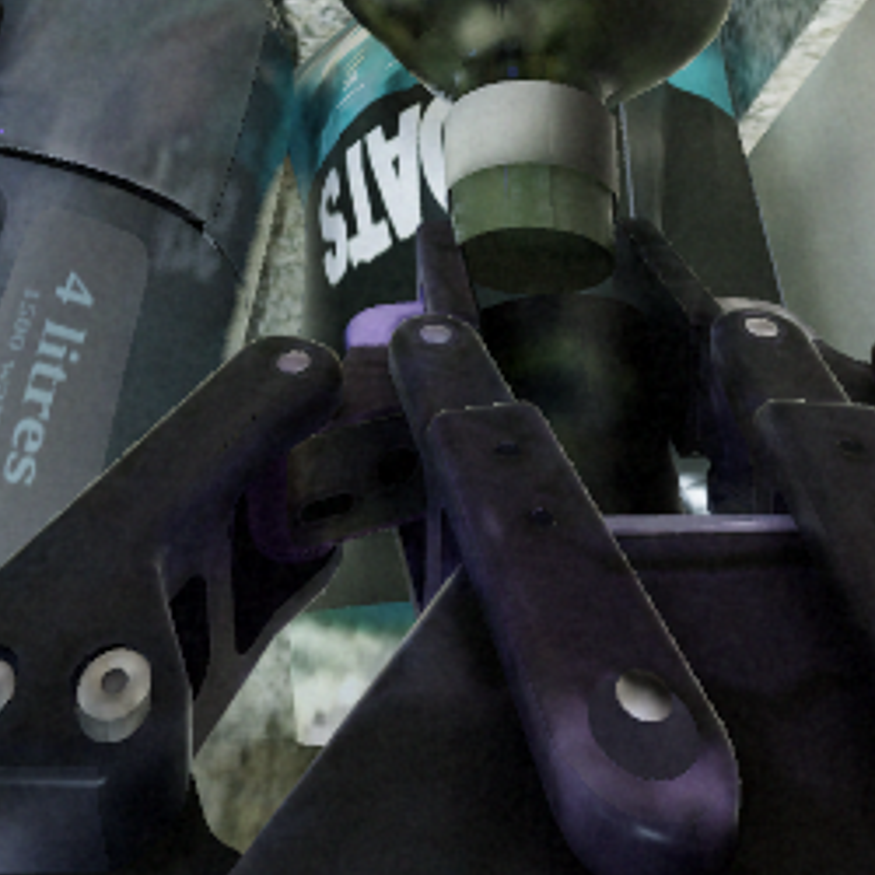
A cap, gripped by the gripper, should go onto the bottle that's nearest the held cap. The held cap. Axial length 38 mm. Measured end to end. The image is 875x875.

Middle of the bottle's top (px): (532, 263)
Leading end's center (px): (550, 330)
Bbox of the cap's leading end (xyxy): [457, 293, 645, 363]
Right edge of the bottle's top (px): (616, 265)
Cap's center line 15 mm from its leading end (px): (565, 432)
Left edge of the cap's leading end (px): (457, 337)
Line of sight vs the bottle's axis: 66.4°
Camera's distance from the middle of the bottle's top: 16.0 cm
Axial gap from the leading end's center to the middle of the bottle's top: 9.6 mm
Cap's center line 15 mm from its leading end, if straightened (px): (554, 432)
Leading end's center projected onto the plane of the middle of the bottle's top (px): (548, 273)
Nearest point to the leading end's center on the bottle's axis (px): (533, 321)
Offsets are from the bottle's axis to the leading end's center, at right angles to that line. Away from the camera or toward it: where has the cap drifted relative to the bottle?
Away from it
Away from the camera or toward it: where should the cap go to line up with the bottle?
Toward it
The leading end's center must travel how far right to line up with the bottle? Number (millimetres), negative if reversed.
-2.6
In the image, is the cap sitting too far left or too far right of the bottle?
Right
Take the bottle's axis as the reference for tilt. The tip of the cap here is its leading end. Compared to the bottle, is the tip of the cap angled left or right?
Left.
